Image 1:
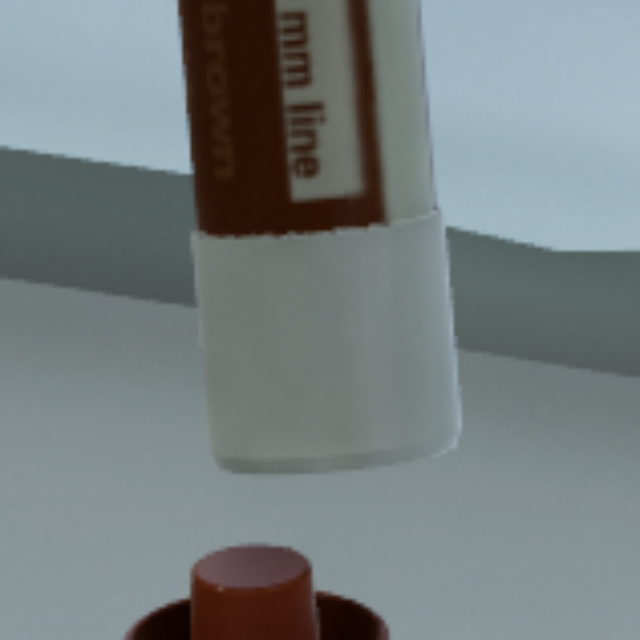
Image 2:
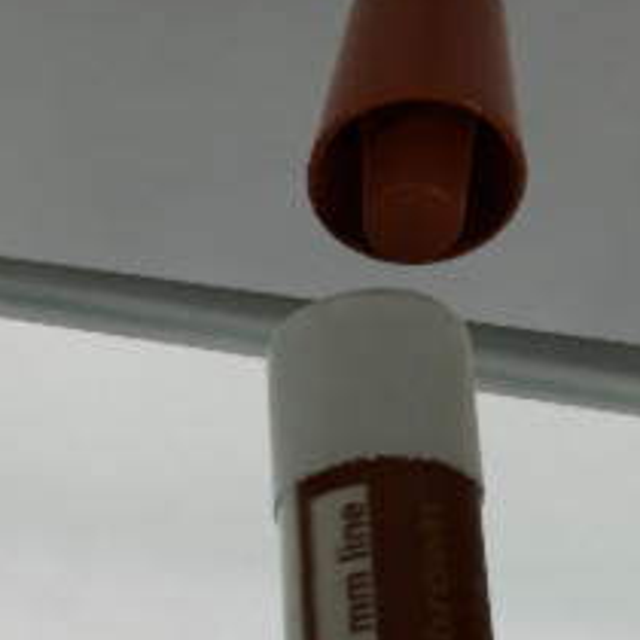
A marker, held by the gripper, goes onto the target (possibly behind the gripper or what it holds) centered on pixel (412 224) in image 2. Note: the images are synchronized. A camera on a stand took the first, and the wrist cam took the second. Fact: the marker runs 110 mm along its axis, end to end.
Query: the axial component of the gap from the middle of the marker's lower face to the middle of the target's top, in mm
5 mm
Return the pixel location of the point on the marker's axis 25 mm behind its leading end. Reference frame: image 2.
(385, 595)
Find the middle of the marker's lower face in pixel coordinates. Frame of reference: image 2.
(366, 342)
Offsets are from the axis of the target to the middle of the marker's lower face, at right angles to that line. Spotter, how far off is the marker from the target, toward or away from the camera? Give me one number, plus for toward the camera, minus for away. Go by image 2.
-10 mm
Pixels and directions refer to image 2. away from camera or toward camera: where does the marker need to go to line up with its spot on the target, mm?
toward camera, 10 mm
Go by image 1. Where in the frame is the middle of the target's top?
(250, 566)
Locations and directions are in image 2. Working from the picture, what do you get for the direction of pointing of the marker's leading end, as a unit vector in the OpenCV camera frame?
[0.02, -0.91, 0.42]
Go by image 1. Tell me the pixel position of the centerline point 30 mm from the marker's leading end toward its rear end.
(298, 31)
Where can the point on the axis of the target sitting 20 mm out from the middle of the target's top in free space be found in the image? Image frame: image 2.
(402, 388)
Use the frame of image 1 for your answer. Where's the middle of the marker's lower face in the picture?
(337, 456)
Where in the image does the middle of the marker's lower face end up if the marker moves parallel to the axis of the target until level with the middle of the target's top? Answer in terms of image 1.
(340, 518)
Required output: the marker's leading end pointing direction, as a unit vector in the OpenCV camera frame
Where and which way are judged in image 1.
[0.09, 0.99, 0.07]
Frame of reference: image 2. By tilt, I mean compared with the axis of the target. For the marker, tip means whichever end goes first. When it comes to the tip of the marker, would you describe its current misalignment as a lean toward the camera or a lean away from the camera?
Toward
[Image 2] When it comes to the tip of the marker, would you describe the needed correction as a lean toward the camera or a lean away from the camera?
Away
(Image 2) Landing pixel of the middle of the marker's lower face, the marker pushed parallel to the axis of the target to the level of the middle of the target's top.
(369, 306)
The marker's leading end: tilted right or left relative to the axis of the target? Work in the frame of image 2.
left
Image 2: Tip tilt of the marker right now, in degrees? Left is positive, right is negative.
+7.2°
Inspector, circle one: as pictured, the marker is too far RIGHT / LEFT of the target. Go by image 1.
Right
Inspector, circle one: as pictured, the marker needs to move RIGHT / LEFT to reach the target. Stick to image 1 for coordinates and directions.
Left
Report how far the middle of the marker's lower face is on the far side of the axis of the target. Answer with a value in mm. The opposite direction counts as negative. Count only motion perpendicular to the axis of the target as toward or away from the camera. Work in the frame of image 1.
8
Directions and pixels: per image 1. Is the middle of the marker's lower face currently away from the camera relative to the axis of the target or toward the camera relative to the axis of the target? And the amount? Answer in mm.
away, 8 mm
